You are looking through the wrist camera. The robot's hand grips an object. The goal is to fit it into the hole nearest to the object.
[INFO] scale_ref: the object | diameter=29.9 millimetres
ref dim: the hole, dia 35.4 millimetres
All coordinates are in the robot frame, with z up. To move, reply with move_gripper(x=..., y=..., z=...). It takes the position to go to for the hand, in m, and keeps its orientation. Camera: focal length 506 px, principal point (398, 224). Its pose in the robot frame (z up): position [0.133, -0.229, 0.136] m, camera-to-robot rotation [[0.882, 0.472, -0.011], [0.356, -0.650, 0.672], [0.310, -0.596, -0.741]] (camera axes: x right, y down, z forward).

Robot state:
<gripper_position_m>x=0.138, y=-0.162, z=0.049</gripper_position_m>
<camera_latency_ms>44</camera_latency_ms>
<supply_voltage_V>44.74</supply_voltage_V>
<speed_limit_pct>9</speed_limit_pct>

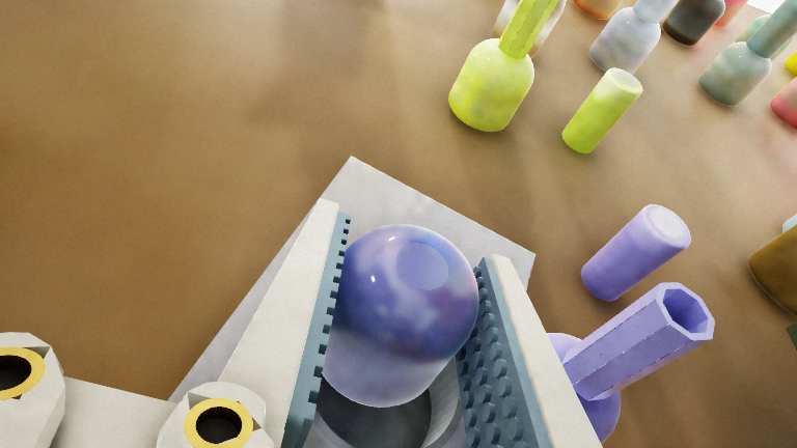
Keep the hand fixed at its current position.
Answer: move_gripper(x=0.138, y=-0.162, z=0.049)
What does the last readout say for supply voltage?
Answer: 44.74 V
